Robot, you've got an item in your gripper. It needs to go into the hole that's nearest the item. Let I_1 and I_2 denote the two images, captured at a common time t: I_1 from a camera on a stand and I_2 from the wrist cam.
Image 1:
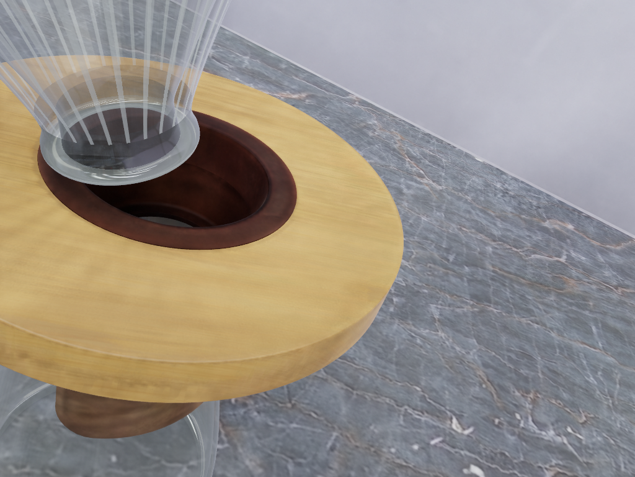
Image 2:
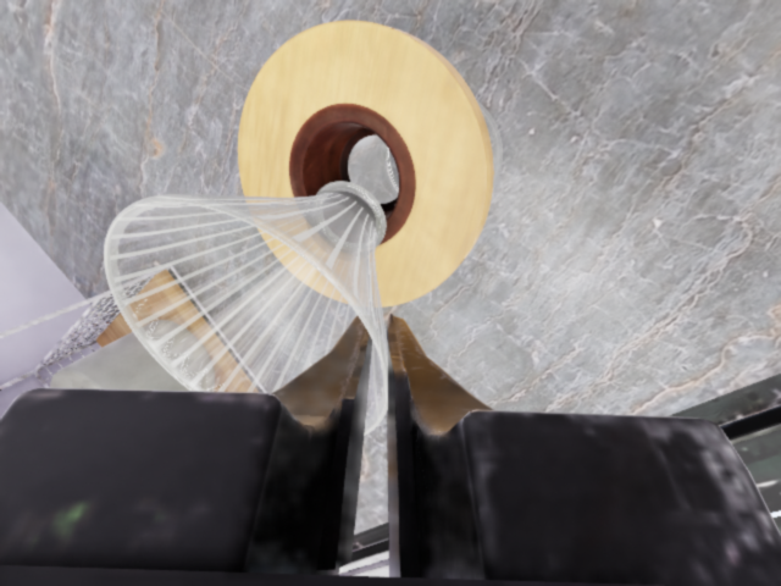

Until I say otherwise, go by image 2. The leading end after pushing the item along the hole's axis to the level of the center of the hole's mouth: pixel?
(359, 212)
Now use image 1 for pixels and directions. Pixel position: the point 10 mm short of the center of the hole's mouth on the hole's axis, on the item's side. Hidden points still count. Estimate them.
(183, 130)
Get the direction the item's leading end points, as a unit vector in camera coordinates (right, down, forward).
[-0.07, 0.72, 0.69]
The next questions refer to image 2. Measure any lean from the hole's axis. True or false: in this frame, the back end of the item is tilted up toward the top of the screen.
False
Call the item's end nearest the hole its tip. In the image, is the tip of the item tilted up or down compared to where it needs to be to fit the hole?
up
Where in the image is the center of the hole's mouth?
(348, 180)
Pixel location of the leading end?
(350, 217)
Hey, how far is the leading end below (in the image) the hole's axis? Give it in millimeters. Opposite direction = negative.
14.3
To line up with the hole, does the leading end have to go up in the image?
yes
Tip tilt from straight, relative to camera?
4.2° toward the camera.
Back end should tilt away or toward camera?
toward
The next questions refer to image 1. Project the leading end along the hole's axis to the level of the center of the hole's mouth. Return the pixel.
(119, 171)
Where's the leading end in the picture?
(123, 140)
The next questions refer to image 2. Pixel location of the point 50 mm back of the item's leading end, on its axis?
(290, 286)
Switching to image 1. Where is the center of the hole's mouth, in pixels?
(176, 165)
